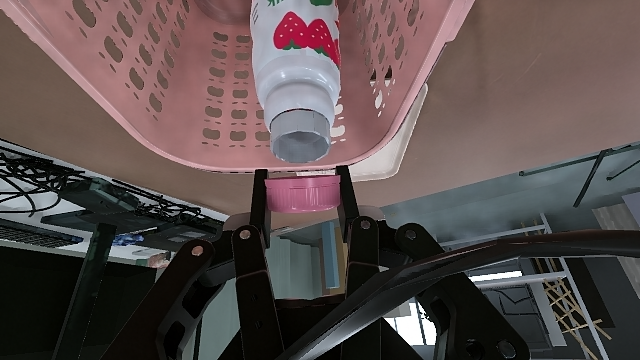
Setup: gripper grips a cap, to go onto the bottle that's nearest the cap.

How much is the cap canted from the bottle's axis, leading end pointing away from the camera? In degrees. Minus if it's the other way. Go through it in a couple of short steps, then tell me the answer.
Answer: If it were straight, the cap would be seen about 63° from end-on
It's seen about 92° from end-on
Its rear end leans 92 - 63 = 29° farther from the camera, so its leading end points closer to the camera
Final answer: -29
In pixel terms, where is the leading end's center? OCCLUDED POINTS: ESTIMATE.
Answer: (302, 176)
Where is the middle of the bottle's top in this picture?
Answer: (300, 148)
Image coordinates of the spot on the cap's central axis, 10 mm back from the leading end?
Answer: (303, 195)
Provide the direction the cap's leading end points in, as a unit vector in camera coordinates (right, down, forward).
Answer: [-0.05, -1.00, -0.05]
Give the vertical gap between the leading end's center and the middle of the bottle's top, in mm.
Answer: 18.2
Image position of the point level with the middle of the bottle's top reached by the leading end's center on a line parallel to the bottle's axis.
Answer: (301, 148)
